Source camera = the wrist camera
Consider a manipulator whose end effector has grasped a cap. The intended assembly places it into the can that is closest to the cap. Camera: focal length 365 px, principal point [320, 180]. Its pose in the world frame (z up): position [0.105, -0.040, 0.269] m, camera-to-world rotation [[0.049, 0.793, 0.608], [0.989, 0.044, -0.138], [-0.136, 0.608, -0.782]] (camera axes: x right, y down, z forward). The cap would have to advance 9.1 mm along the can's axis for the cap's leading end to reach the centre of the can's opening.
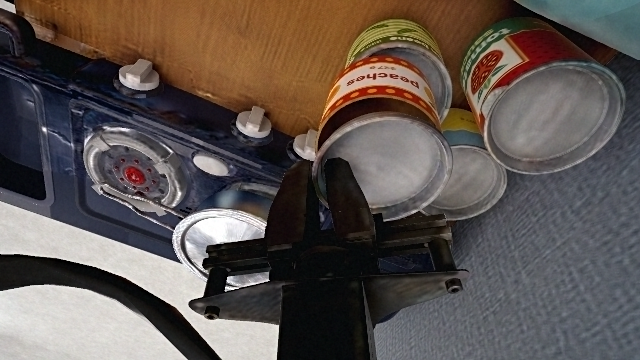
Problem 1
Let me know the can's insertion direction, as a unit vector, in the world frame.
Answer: [0.00, 0.00, -1.00]
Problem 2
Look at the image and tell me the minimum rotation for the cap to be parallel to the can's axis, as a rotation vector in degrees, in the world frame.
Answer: [10, -4, 0]
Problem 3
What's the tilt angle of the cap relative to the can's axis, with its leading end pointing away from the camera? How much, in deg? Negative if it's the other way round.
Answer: -5
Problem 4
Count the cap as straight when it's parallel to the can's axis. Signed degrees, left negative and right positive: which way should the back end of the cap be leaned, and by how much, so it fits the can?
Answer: -9°
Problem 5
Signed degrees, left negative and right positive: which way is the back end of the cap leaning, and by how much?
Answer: +9°
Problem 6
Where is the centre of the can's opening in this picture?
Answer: [378, 153]
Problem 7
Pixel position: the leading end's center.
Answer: [379, 163]
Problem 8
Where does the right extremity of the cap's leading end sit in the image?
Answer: [440, 158]
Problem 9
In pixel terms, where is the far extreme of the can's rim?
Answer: [377, 200]
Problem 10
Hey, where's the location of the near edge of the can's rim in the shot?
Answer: [379, 95]
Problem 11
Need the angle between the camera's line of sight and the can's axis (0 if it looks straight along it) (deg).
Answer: 33°
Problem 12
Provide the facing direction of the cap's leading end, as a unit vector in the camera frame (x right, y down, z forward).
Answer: [-0.04, -0.66, 0.75]
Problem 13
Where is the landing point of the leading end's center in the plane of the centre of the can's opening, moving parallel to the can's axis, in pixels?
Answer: [379, 153]
